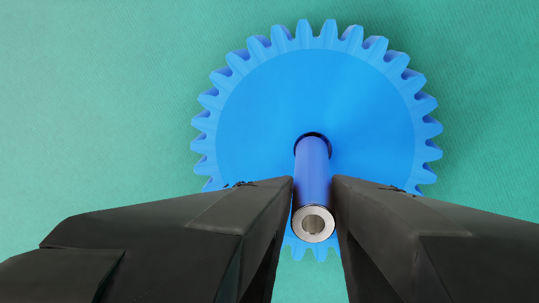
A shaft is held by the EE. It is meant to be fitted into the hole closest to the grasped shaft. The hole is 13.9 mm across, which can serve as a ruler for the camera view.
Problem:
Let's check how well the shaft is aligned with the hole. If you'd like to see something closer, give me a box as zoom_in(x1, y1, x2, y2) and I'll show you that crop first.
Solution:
zoom_in(260, 100, 360, 200)
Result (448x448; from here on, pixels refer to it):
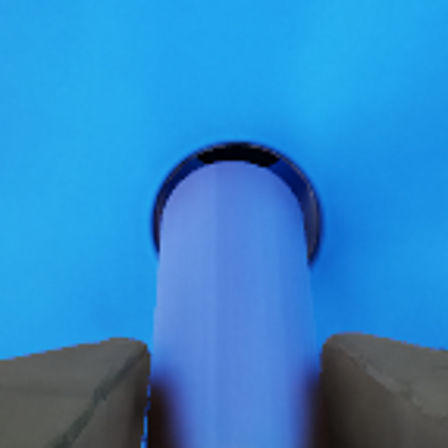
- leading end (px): [232, 226]
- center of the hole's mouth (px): [236, 225]
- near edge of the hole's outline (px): [238, 146]
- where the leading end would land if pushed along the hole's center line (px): [232, 221]
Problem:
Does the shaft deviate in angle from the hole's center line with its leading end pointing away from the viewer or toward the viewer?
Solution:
toward
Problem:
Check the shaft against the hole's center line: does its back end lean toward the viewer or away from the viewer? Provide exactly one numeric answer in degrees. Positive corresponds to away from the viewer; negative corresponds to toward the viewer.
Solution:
5.8
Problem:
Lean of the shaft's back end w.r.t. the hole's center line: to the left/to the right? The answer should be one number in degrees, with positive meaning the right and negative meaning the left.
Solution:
1.1
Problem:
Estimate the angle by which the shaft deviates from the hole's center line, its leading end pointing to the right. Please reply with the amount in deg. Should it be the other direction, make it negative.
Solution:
-1.1
